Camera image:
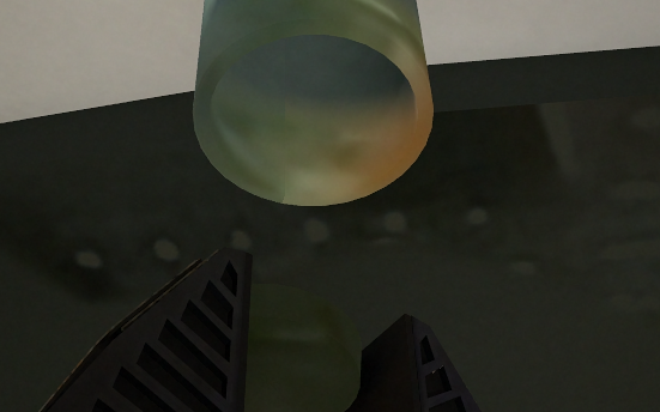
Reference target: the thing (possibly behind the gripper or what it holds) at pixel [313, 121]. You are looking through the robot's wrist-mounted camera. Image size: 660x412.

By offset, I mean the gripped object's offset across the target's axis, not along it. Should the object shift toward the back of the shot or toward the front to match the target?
Toward the front
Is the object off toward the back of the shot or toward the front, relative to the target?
Toward the back
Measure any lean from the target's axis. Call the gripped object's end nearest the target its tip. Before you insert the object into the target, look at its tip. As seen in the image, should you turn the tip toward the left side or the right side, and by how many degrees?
The left side, 4.9 degrees
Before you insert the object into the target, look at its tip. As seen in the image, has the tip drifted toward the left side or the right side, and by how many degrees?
The right side, 4.9 degrees
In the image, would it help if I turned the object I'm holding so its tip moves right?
No
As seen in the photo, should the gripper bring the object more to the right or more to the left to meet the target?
It should bring it more to the right.
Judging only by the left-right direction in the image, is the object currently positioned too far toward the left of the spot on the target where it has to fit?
Yes
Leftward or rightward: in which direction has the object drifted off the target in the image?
Leftward
